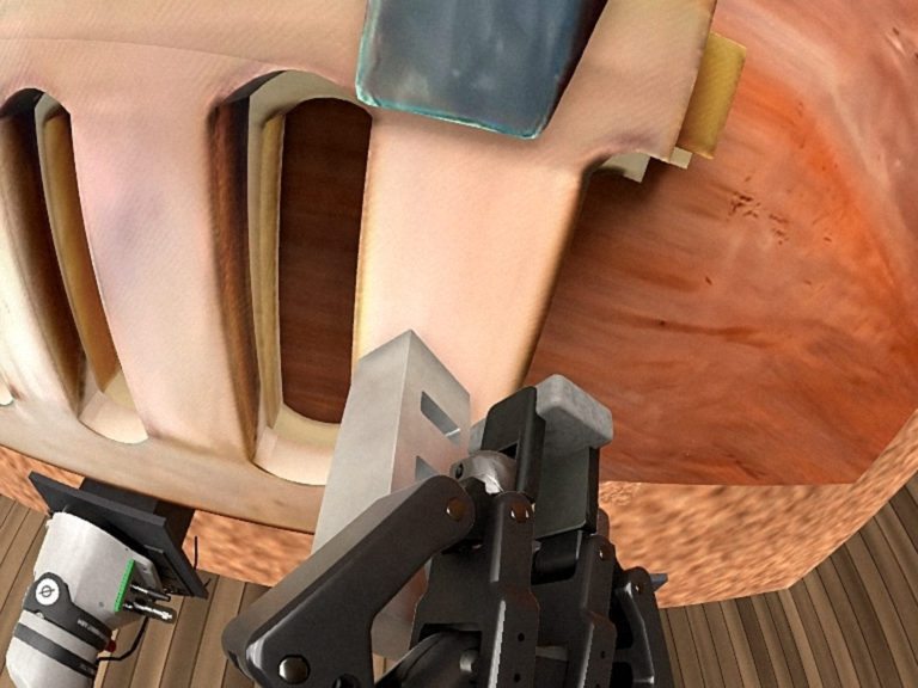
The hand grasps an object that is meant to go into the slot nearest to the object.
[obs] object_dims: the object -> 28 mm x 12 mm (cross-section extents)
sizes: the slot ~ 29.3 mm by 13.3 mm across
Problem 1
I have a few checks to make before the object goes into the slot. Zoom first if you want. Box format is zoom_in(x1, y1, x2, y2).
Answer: zoom_in(340, 270, 650, 580)
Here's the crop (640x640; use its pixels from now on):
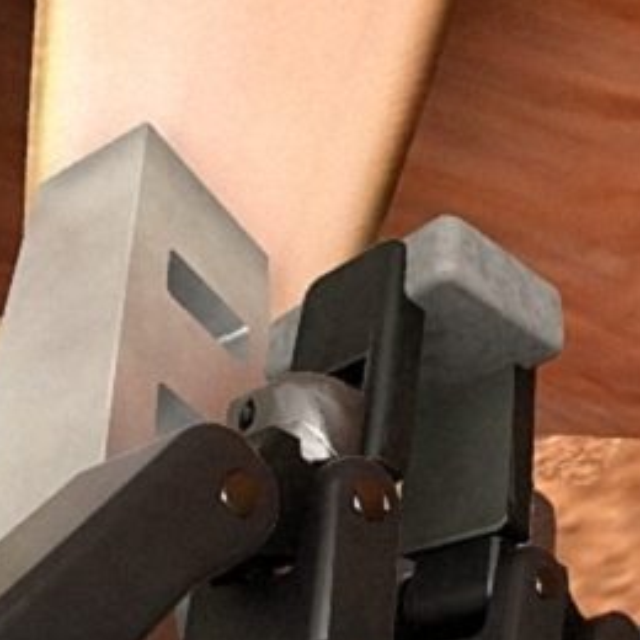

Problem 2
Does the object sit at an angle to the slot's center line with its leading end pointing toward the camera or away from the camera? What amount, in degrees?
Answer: Away, 20 degrees

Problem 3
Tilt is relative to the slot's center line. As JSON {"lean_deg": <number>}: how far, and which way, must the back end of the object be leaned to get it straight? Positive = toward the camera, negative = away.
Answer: {"lean_deg": -20}

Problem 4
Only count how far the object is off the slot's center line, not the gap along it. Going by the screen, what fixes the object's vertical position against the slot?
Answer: Bring it lower

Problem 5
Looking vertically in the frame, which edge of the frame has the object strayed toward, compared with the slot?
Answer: The top edge

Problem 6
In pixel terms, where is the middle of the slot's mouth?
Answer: [205, 449]

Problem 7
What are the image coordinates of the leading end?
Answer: [322, 384]

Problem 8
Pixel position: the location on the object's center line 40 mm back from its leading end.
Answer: [502, 287]

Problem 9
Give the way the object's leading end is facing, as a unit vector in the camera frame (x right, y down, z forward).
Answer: [-0.61, 0.50, 0.61]

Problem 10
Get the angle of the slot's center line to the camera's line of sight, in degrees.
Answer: 61 degrees

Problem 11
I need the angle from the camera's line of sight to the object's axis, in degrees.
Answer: 49 degrees

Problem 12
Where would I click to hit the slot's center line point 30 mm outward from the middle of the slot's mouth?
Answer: [349, 389]

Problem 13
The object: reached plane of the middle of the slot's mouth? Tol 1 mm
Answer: No

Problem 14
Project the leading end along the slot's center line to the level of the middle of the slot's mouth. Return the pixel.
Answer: [199, 436]

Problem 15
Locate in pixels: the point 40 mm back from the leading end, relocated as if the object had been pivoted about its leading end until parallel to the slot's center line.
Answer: [534, 287]
